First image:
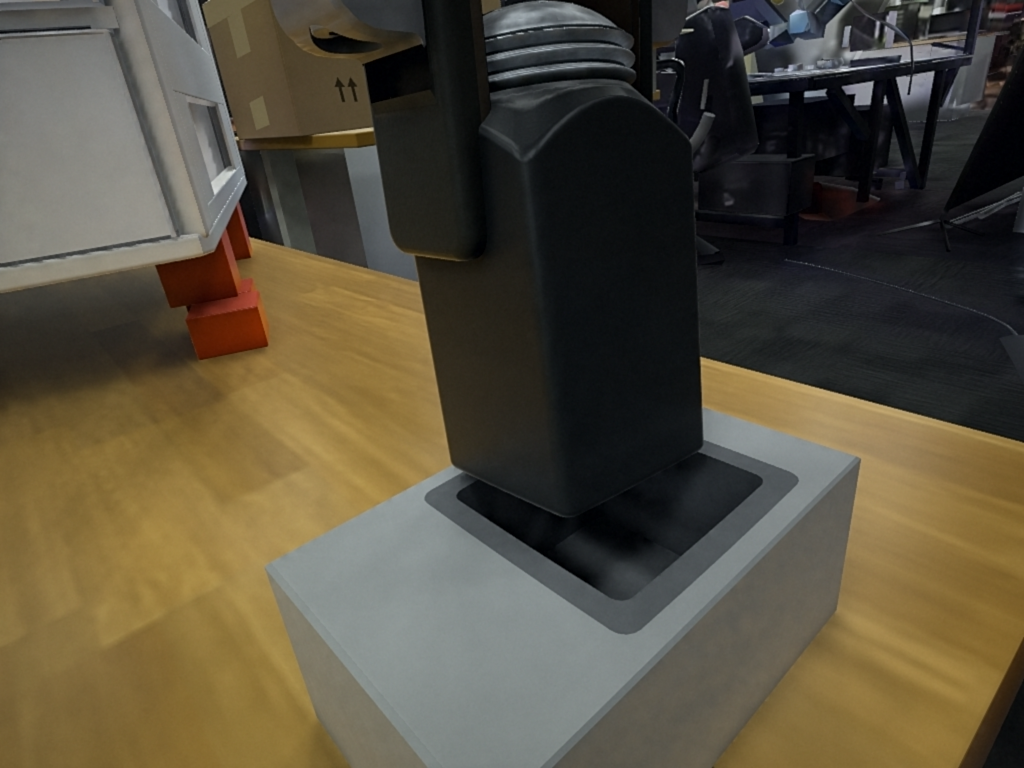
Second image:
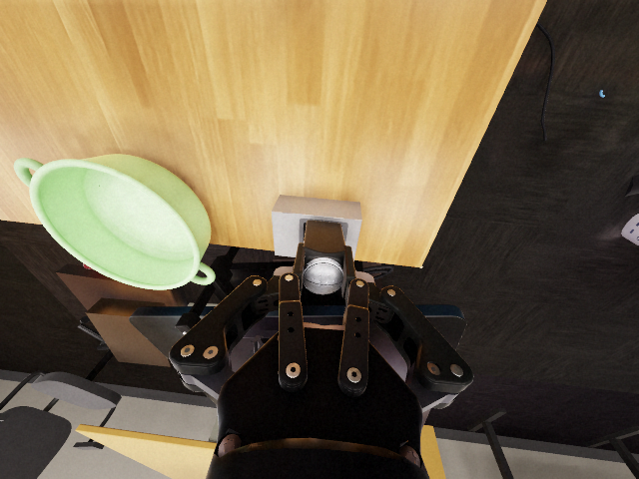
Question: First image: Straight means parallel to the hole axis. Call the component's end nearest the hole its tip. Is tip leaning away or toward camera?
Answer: toward

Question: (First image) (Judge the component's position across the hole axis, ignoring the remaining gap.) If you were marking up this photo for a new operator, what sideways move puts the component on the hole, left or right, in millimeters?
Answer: Right, 5.3 mm

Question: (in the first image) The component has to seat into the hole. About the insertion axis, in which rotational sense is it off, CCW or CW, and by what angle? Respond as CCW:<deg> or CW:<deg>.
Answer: CW:3.0

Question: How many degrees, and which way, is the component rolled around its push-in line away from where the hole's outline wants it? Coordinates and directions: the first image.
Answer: 3.0° clockwise.

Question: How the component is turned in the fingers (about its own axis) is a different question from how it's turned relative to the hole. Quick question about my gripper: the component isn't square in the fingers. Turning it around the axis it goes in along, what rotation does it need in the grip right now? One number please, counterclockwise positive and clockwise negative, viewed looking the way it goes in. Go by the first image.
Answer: 1.8°

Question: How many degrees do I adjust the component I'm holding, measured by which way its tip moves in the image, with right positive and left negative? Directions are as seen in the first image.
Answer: -2.4°

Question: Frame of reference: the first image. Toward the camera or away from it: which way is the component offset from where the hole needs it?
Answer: Away
